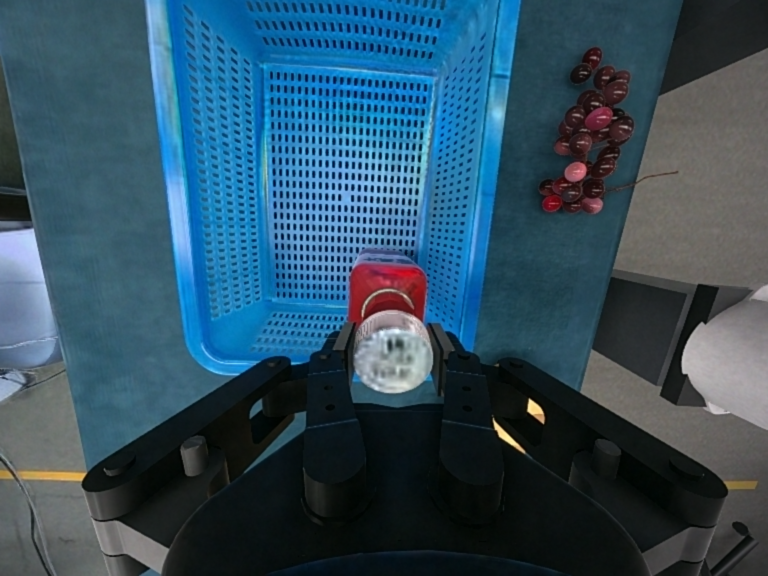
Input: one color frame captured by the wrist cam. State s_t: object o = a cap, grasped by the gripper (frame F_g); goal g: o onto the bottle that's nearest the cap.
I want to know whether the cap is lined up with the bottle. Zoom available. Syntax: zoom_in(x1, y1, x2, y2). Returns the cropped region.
zoom_in(300, 260, 440, 400)
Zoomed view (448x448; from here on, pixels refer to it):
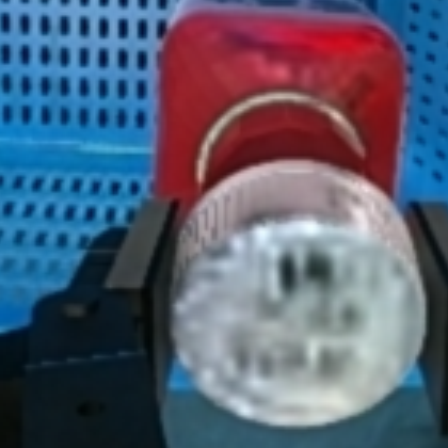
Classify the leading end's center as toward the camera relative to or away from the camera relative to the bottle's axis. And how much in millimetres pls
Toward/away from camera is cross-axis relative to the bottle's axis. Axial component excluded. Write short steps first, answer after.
Leading end at (294,267), bottle at (288,207)
Gap along the axis ≈ 18.4 mm
Pushed straight on, it lands at (287,225)
Its miss has a component of 17.2 px away from the camera
Scale that way ≈ 5.0 px/mm
Offset = 17.2 / 5.0 = 3.4 mm
=> Away, 3.4 mm
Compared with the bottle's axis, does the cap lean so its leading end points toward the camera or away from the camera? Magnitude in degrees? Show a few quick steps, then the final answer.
If it were straight, the cap would be seen about 25° from end-on
It's seen about 34° from end-on
Its rear end leans 34 - 25 = 9° away from the camera, so its leading end points toward the camera
=> Toward, 9°
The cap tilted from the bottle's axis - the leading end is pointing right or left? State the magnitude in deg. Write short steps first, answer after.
Leading end at (294,267)
10 mm back along its center line: (296,303)
If it were straight, that would be at (298,294)
The difference has a component of 3.9 px left
At about 6.37 px/mm, that's 3.9 / 6.37 = 0.6 mm
Its rear end leans asin(0.6 / 10) = 3° that way, so its leading end points right
=> Right, 3°
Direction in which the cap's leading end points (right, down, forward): [0.00, -0.38, 0.93]
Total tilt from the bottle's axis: 9°
